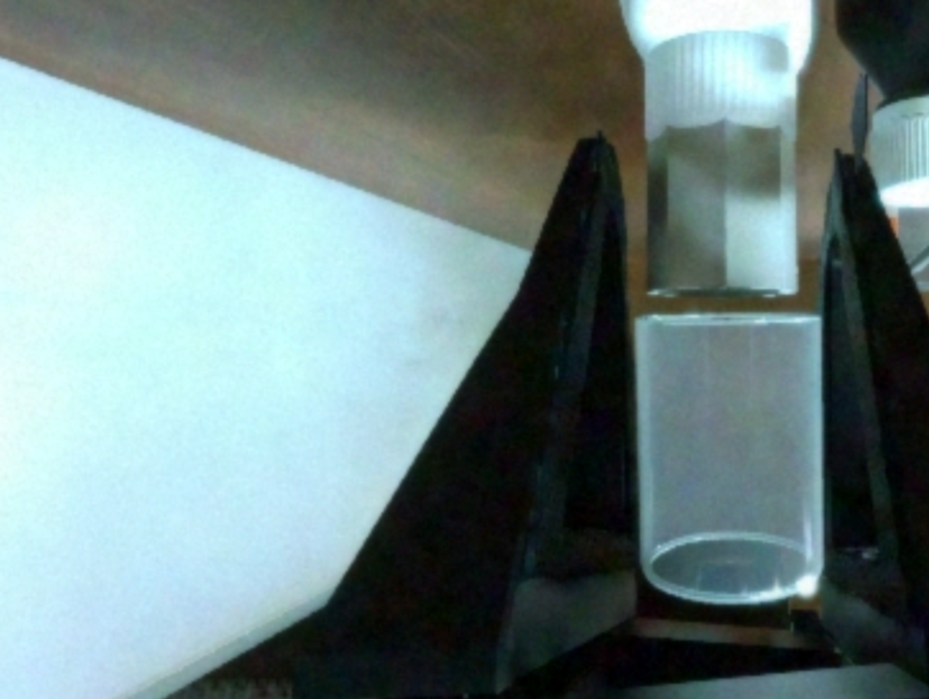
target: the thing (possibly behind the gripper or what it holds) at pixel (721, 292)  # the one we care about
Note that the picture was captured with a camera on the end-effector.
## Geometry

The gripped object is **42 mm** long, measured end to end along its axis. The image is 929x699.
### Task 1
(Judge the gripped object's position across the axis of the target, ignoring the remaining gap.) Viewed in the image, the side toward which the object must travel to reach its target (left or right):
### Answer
Left
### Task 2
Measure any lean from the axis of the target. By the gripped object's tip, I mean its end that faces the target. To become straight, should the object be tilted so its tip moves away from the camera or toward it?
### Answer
It should be tilted so its tip moves away from the camera.
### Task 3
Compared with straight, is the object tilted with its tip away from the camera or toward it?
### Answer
It's tilted with its tip toward the camera.
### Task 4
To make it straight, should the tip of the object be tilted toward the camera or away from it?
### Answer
The tip should be tilted 4° away from the camera.
